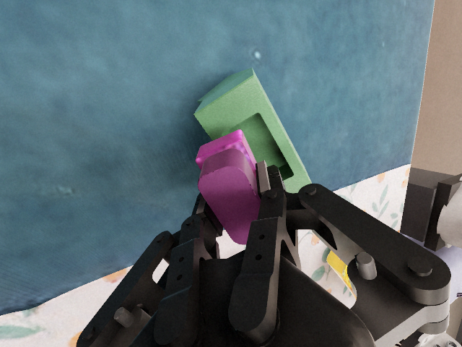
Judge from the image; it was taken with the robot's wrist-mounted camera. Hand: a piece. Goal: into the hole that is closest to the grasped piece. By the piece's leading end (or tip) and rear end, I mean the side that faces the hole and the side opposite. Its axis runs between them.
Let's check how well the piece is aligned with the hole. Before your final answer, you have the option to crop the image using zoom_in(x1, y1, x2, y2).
zoom_in(160, 40, 350, 230)
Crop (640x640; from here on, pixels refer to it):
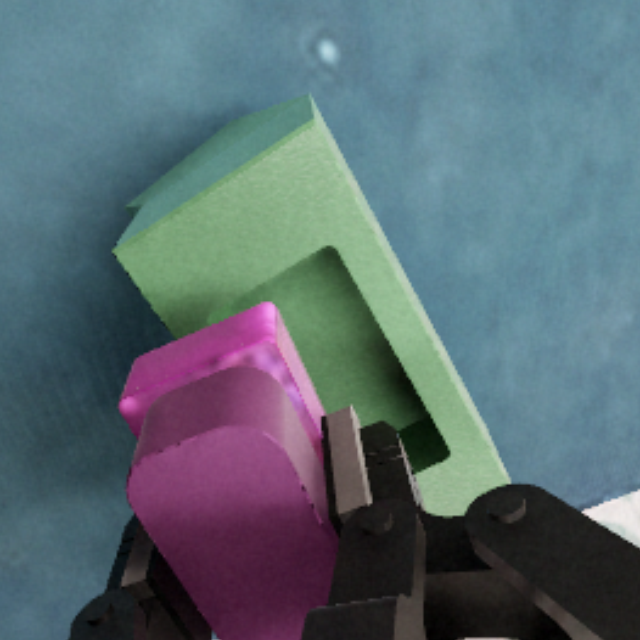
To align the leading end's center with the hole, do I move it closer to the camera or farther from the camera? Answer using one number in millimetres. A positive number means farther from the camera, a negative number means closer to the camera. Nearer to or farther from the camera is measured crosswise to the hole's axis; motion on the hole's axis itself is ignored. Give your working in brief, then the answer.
Leading end at (263, 451), hole at (334, 389)
Gap along the axis ≈ 26.7 mm
Pushed straight in, it lands at (267, 396)
Its miss has a component of 4.1 px farther from the camera
Scale that way ≈ 3.54 px/mm
Offset = 4.1 / 3.54 = 1.2 mm
So: -1.2
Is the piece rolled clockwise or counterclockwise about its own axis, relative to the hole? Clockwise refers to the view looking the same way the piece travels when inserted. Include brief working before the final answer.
Across its leading end, its midline runs from (198, 475) to (332, 426)
Matched to the hole, that would run from (203, 482) to (328, 418)
So it's rolled about 7° clockwise
So: clockwise
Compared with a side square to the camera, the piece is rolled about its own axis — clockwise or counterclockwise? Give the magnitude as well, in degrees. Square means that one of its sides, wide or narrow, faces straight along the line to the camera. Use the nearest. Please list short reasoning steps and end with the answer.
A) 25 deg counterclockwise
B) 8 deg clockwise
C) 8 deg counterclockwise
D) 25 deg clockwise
Across its leading end, its midline runs from (198, 475) to (332, 426)
Square to the camera, that would run from (191, 450) to (337, 453)
So it's rolled about 25° counterclockwise
So: A
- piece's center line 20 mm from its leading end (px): (262, 505)
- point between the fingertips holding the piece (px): (268, 493)
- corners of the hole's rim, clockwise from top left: (204, 317), (332, 241), (453, 456), (336, 510)
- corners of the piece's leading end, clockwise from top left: (129, 359), (272, 298), (381, 532), (256, 573)
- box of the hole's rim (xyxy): [204, 241, 453, 510]
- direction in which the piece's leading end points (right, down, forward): [0.04, -0.53, 0.85]
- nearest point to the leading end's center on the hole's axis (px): (340, 445)
